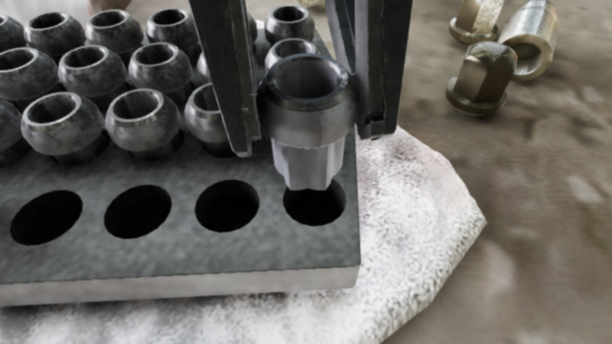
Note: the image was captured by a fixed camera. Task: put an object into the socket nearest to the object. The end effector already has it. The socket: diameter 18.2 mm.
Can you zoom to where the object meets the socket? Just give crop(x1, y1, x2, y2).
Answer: crop(170, 20, 410, 260)
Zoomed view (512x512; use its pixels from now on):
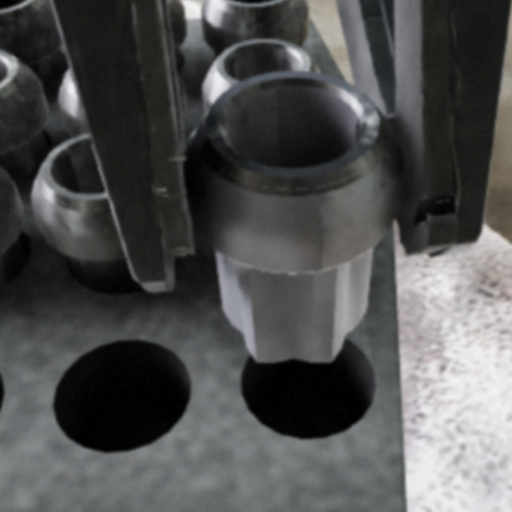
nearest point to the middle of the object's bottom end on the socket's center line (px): (308, 314)
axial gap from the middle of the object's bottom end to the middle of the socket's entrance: 14.1 mm
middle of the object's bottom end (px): (294, 313)
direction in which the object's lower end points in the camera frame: [0.01, 0.62, 0.79]
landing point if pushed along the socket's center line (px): (295, 380)
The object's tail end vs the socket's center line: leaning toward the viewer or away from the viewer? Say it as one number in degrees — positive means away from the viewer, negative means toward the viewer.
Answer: -2
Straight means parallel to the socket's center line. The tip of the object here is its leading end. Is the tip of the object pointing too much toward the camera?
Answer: No
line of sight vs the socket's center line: 35°
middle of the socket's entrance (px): (308, 381)
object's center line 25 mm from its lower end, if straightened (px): (292, 144)
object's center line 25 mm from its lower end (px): (293, 149)
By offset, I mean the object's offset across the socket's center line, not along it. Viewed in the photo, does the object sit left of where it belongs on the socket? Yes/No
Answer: Yes
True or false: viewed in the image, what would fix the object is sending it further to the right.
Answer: True
